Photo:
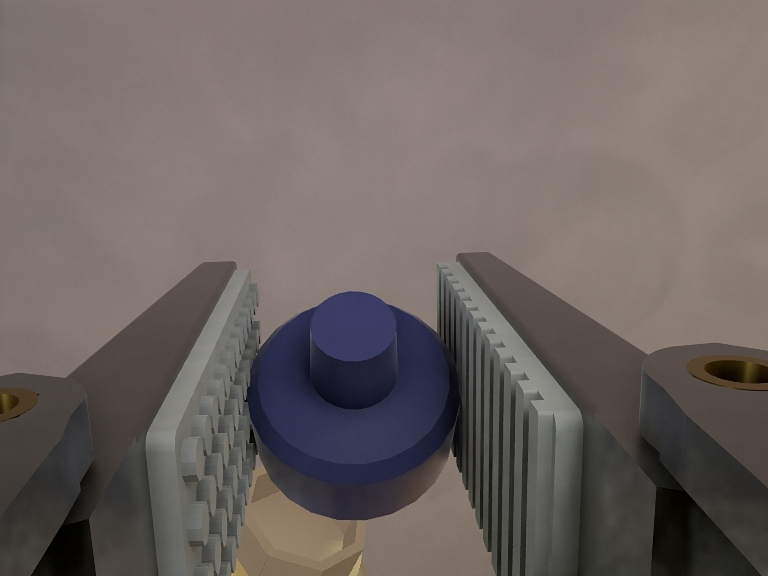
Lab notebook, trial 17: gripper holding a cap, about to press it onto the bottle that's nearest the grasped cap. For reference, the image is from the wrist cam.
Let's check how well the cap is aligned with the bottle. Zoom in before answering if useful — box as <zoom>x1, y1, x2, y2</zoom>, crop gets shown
<zoom>90, 106, 560, 576</zoom>
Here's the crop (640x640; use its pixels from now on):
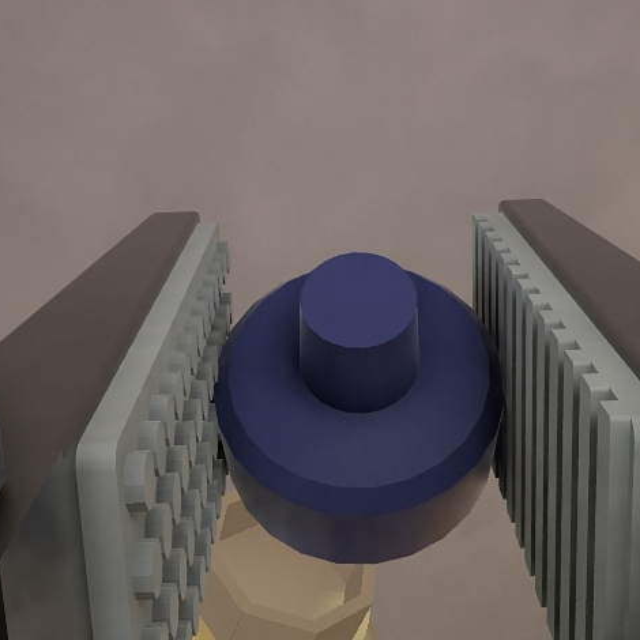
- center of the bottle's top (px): (294, 549)
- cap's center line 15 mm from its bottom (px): (359, 347)
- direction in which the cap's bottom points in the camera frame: [-0.02, 0.62, 0.79]
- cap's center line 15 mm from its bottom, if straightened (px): (418, 314)
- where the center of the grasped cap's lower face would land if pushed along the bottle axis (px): (296, 569)
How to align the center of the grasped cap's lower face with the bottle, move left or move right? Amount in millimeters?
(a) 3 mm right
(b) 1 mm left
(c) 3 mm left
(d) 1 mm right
b
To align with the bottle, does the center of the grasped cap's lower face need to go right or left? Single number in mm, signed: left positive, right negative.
1
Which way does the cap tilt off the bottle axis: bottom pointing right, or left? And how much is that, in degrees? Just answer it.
12° right
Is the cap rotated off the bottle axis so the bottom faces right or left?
right
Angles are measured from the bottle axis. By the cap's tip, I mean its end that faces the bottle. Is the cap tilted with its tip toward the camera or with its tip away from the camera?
It's tilted 23° with its tip away from the camera.
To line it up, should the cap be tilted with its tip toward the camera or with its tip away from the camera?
Tilt it 23° with its tip toward the camera.
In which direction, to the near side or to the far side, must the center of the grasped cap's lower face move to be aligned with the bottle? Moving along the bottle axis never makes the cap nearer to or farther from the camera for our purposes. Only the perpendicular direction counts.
far side
